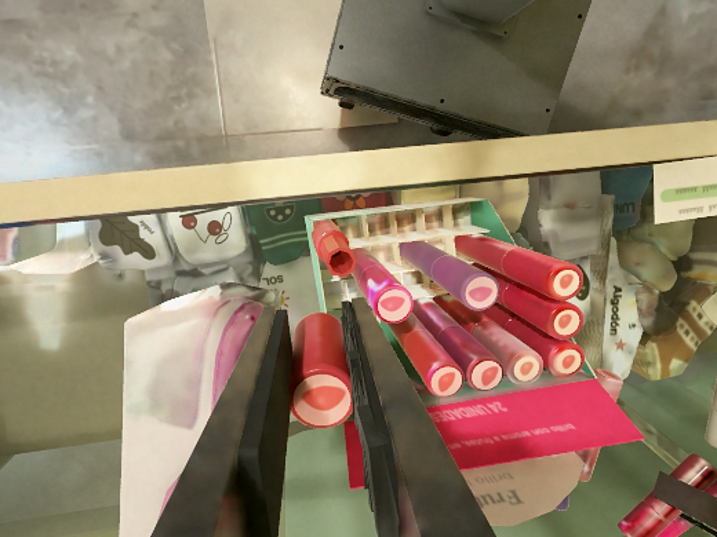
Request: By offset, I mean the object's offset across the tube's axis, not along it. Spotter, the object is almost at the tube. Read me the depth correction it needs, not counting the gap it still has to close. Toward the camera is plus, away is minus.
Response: +13.1 mm
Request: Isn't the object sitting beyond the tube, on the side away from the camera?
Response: Yes
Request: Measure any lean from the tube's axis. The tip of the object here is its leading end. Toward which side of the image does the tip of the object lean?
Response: Right
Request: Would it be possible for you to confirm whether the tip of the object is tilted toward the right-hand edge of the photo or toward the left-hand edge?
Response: It is tilted toward the right-hand edge.
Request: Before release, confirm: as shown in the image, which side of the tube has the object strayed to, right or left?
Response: Left
